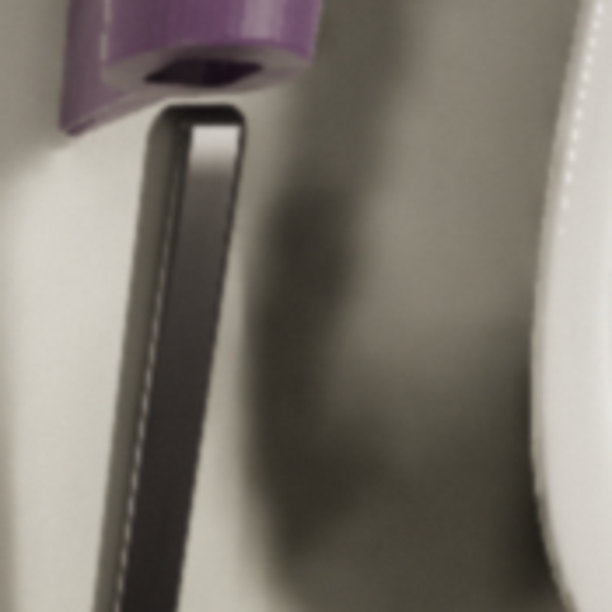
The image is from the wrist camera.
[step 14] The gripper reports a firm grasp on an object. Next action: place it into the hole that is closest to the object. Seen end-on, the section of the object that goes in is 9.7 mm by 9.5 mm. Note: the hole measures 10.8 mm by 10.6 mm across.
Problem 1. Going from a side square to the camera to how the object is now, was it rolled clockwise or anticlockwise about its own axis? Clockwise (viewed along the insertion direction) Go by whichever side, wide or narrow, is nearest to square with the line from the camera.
Clockwise
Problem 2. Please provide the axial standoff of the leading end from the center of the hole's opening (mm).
2.2 mm
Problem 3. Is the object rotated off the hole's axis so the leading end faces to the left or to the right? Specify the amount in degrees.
Right, 0.6 deg
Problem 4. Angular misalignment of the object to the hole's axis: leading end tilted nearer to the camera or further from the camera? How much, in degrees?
Nearer, 8.1 deg
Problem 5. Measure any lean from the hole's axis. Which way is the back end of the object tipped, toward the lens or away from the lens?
Away from the lens
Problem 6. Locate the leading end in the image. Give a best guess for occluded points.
[200, 103]
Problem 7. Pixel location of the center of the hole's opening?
[202, 73]
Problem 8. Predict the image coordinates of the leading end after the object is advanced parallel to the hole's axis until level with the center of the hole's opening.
[202, 80]
